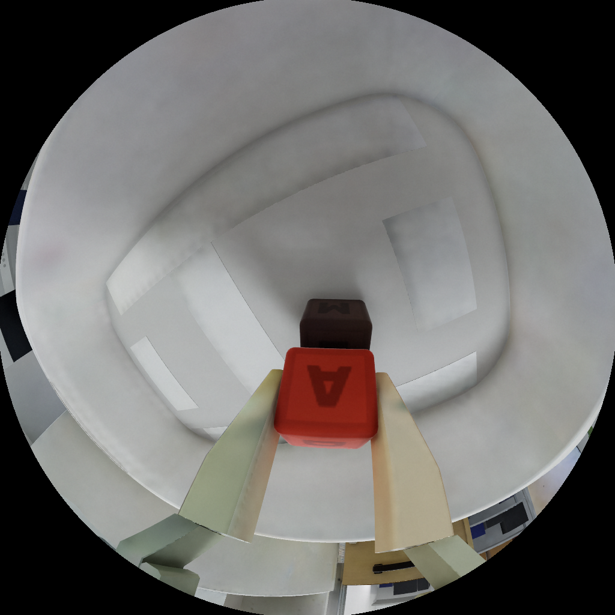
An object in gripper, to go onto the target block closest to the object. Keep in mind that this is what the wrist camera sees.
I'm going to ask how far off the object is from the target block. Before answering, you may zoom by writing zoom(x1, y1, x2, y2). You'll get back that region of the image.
zoom(190, 270, 400, 480)
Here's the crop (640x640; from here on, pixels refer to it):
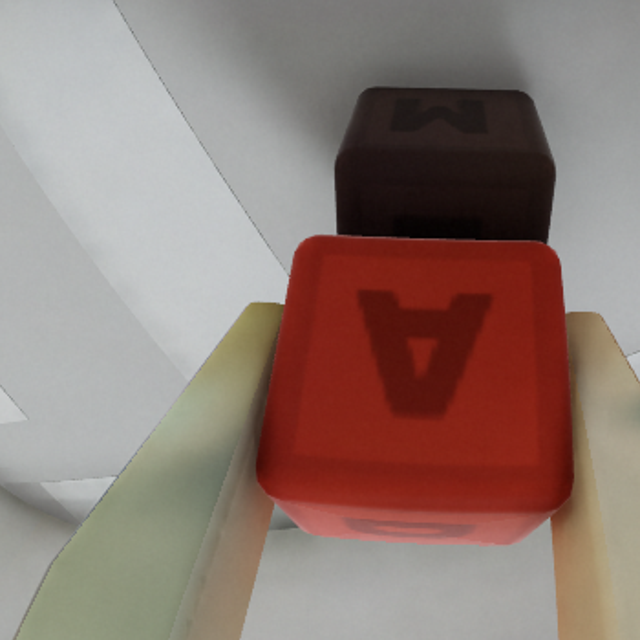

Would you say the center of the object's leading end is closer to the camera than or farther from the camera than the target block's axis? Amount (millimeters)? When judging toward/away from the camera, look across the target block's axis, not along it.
Farther, 0.6 mm

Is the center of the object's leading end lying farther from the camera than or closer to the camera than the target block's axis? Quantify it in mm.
Farther, 0.6 mm

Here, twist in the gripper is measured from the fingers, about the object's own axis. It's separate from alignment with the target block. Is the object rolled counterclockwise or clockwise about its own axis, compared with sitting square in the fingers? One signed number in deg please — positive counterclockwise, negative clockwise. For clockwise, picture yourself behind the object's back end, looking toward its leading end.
-0.4

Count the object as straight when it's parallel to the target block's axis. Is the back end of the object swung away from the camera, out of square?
Yes

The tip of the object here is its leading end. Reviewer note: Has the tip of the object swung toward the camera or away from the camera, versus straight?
The tip has swung 23.8° toward the camera.

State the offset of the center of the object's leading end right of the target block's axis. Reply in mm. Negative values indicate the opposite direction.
-2.1

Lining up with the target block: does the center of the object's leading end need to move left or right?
Right

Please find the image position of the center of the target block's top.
(441, 257)

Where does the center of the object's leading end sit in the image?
(426, 294)

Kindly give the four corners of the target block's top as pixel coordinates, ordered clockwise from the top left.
(336, 161), (554, 168), (531, 337), (343, 330)

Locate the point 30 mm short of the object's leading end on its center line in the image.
(413, 497)

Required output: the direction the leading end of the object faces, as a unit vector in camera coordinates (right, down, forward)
[0.10, -0.71, 0.70]

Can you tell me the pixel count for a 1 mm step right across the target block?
6.4

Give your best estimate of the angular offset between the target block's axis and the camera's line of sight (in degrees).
33.9°

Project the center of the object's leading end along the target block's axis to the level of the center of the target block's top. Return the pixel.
(428, 260)

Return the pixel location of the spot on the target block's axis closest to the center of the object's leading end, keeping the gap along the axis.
(440, 292)
